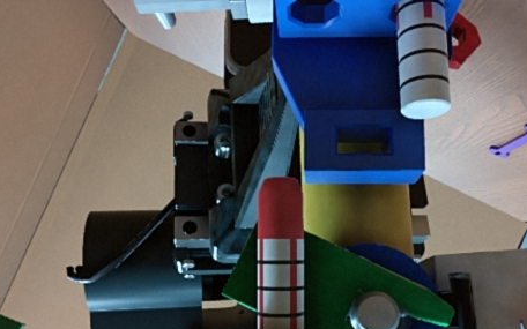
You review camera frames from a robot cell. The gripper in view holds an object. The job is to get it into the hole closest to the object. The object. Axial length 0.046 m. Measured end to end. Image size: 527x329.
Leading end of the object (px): (280, 178)
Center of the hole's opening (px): (314, 12)
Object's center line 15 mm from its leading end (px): (280, 254)
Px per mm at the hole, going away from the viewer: 2.9
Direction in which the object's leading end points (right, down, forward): [0.00, -1.00, 0.04]
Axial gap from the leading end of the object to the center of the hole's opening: 32 mm
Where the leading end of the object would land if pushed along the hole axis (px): (280, 30)
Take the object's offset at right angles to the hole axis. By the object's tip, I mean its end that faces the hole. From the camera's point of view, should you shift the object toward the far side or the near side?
The near side
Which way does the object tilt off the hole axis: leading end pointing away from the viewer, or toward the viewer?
Toward
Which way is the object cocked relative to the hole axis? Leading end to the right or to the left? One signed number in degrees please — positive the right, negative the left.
0
